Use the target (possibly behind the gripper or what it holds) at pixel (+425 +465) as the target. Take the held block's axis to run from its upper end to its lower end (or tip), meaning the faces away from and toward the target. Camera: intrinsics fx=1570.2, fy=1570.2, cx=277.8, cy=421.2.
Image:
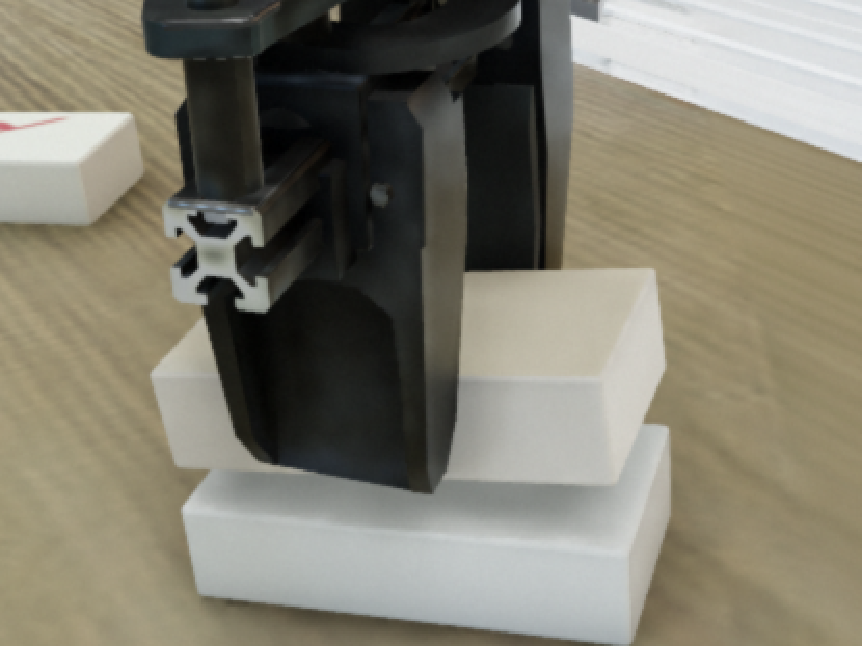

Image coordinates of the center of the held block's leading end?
[417, 419]
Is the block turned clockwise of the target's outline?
Yes.
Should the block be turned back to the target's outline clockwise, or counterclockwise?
counterclockwise
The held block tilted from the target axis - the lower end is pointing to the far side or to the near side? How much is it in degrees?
2° to the near side
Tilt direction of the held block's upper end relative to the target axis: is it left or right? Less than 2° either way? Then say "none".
left
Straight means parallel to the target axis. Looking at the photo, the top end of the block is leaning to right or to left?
left
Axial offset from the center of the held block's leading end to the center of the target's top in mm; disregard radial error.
7.0 mm
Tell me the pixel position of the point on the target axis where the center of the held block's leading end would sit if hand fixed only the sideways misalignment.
[420, 421]
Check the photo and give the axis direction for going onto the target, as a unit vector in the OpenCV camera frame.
[0.14, 0.86, 0.50]
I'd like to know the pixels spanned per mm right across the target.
7.5
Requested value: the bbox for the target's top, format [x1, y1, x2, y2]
[177, 394, 671, 553]
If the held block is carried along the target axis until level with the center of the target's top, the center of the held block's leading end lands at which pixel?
[422, 464]
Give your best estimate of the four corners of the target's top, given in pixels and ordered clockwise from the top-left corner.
[260, 394], [671, 422], [632, 553], [177, 509]
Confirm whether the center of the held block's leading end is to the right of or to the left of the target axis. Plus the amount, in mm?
0.4 mm left
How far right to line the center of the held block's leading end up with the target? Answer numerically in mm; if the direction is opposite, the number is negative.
0.4
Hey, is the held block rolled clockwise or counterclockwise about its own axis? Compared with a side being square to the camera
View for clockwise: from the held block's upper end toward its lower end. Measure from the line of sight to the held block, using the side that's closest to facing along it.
clockwise
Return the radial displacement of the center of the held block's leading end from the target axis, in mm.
0.6
